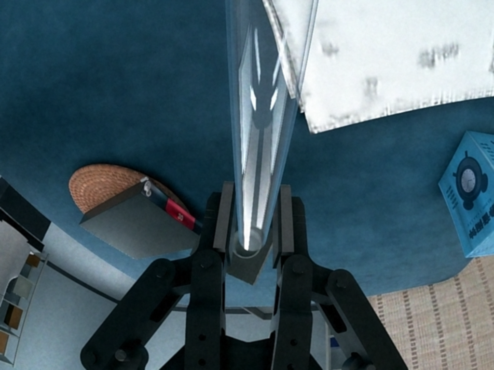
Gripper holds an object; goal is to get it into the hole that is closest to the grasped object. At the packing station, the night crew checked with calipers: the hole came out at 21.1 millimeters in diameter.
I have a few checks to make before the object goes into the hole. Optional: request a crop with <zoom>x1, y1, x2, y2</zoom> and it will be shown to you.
<zoom>210, 190, 310, 290</zoom>
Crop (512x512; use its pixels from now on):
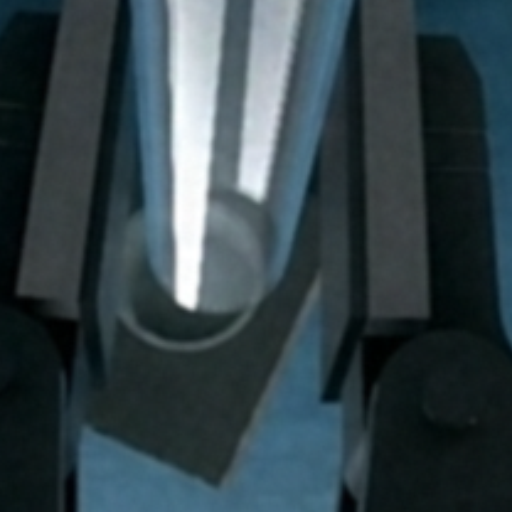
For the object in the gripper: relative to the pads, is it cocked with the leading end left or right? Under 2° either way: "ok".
ok
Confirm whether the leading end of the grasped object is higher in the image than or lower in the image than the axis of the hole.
Higher
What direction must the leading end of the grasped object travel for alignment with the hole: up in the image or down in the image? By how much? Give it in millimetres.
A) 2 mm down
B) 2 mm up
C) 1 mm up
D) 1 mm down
A
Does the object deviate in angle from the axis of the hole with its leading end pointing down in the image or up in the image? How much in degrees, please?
6.9° down
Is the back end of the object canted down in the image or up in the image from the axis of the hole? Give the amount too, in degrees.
6.9° up
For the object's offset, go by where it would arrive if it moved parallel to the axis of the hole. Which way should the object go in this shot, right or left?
It should go left.
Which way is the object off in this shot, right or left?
It's off to the right.
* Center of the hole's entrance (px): [185, 272]
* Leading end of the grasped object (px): [218, 247]
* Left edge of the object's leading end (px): [148, 247]
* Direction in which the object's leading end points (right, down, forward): [-0.01, 0.49, 0.87]
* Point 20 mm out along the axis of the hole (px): [174, 247]
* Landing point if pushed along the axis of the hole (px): [220, 257]
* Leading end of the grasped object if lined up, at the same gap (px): [181, 263]
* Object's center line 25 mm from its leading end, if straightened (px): [209, 210]
